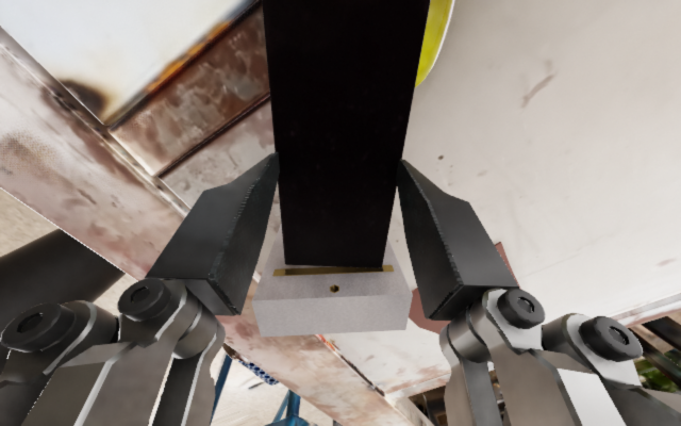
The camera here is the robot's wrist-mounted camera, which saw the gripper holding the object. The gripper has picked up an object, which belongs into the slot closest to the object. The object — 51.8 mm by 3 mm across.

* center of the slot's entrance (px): [334, 270]
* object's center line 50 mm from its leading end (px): [337, 176]
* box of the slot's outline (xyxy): [283, 265, 383, 275]

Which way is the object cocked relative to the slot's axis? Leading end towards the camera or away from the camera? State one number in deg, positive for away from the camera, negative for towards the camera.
0.7

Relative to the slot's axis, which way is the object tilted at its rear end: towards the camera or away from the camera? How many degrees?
towards, 0.7°
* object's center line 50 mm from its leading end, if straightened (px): [331, 175]
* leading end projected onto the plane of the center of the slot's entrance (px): [333, 269]
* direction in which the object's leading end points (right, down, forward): [-0.05, 0.88, 0.47]
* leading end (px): [333, 265]

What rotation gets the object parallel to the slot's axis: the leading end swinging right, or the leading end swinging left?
right
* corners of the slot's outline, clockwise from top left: [284, 269], [382, 265], [383, 271], [283, 275]

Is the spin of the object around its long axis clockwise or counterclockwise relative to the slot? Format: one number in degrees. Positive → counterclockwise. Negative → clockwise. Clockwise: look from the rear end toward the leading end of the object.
-2.2

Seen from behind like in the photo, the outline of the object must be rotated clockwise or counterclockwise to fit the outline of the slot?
counterclockwise
